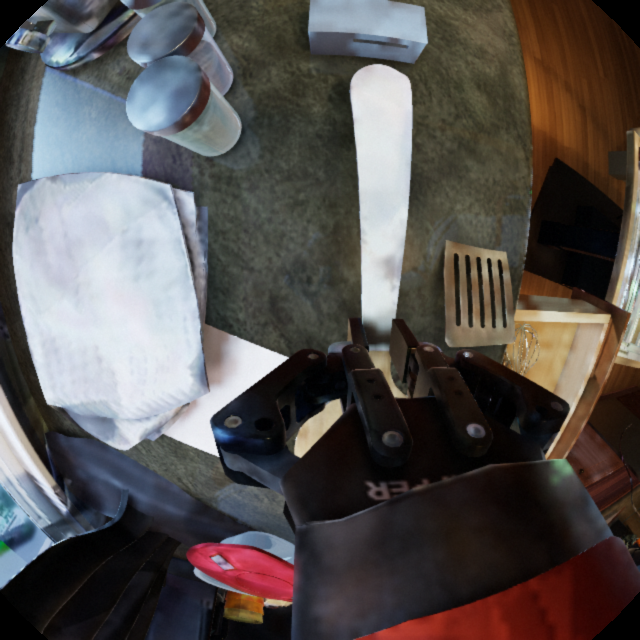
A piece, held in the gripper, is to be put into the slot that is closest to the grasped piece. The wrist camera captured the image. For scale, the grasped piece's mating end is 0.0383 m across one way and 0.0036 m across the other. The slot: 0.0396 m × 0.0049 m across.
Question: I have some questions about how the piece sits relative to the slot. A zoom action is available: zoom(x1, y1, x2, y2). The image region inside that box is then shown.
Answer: zoom(230, 0, 520, 290)
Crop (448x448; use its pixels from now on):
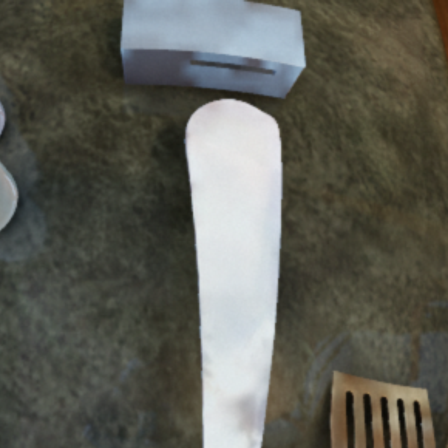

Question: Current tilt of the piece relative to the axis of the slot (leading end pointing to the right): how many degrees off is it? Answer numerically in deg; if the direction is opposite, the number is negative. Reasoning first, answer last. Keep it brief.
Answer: Leading end at (231, 101)
50 mm back along its center line: (236, 198)
If it were straight, that would be at (231, 204)
The difference has a component of 4.8 px to the right
At about 2.57 px/mm, that's 4.8 / 2.57 = 1.9 mm
Its back end leans asin(1.9 / 50) = 2° that way, so its leading end points to the left
So: -2

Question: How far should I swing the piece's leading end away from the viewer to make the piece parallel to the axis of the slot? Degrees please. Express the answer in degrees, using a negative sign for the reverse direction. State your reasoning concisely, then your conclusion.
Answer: If it were straight, the piece would be seen about 60° from end-on
It's seen about 52° from end-on
Its back end leans 60 - 52 = 8° toward the viewer, so its leading end points away from the viewer
So: -8

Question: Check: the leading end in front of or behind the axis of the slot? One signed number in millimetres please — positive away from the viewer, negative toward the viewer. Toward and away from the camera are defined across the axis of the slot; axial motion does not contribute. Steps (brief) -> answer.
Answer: Leading end at (231, 101), slot at (233, 66)
Gap along the axis ≈ 30.2 mm
Pushed straight in, it lands at (230, 49)
Its miss has a component of 17.6 px toward the viewer
Scale that way ≈ 1.11 px/mm
Offset = 17.6 / 1.11 = 15.9 mm
So: -15.9

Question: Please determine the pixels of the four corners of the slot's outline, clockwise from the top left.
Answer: (190, 59), (276, 70), (274, 75), (190, 64)

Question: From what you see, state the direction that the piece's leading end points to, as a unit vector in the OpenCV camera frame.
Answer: [0.02, -0.97, -0.23]
